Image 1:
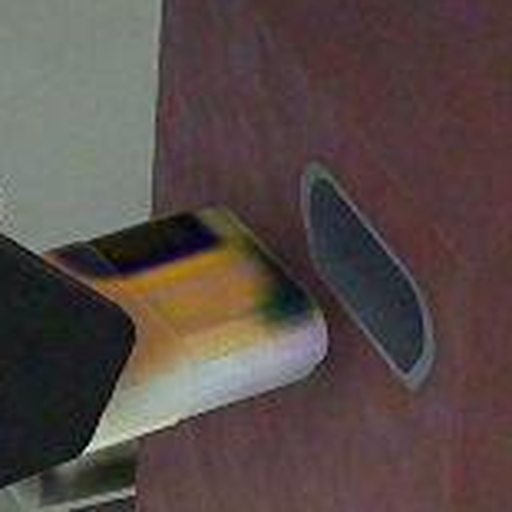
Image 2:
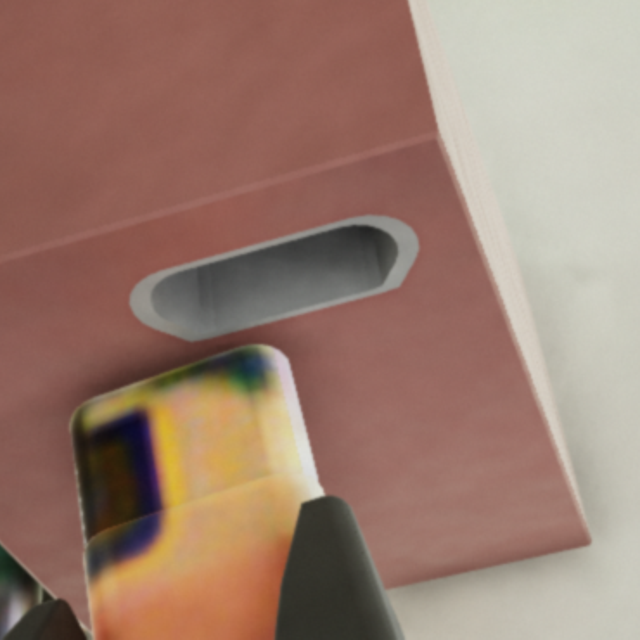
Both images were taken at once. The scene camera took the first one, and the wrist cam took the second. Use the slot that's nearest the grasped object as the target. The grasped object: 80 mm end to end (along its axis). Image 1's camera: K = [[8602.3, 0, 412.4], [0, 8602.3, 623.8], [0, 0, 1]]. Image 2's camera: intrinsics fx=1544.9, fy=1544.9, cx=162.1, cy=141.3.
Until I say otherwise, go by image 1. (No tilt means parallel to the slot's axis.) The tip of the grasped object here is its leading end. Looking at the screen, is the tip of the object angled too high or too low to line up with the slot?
Too high

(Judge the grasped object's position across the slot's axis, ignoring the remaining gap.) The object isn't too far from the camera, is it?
Yes, it is.

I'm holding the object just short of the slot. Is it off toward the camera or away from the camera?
It's off away from the camera.

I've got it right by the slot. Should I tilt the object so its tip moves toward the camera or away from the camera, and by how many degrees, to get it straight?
Tip toward the camera, 4°

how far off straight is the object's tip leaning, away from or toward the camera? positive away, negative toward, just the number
+4°
